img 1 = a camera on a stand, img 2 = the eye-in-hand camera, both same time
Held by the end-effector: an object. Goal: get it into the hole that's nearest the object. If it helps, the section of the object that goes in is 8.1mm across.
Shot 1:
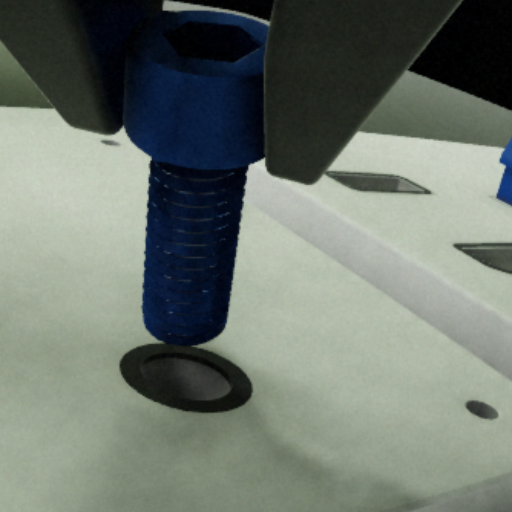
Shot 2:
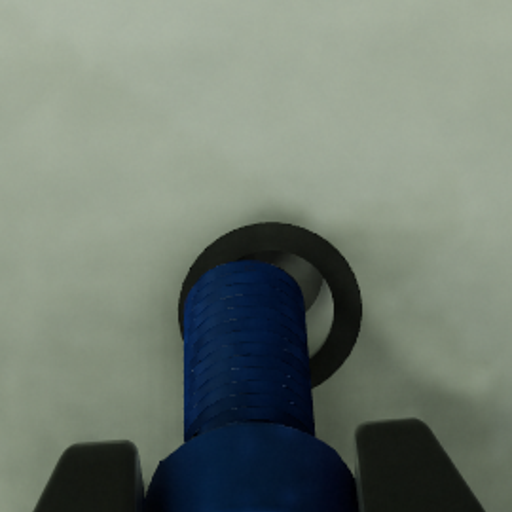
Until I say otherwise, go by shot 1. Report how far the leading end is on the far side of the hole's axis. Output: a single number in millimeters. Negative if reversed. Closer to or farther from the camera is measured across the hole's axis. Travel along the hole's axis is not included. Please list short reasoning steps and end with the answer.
Shot 1: leading end at (184, 317), hole at (186, 375)
Shot 2: leading end at (244, 304), hole at (270, 311)
Let g be the gap along the axis, d the offset away from shot 1's camera, and s the offset to the right in shot 1
s ≈ -1.4 mm
In shot 1 it looks 5.4 mm out along the axis: 0.88 g + 0.48 d = 5.4
In shot 2 it looks -0.7 mm out along the axis: 0.3 g - 0.95 d - 0.1 s = -0.7
Solving: g = 4.8 mm, d = 2.4 mm
So: +2.4

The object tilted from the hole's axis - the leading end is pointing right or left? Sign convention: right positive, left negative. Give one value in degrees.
+5

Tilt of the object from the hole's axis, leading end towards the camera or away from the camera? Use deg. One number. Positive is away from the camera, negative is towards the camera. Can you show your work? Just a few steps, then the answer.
If it were straight, the object would be seen about 65° from end-on
It's seen about 48° from end-on
Its rear end leans 65 - 48 = 17° towards the camera, so its leading end points away from the camera
So: +17
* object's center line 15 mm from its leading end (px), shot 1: (196, 184)
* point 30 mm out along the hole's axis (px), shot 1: (258, 62)
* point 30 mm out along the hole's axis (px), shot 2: (295, 469)
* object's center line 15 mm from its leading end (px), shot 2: (250, 446)
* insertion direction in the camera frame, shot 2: [-0.04, -0.20, 0.98]
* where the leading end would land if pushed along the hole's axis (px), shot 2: (241, 284)
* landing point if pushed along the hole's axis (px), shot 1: (174, 360)
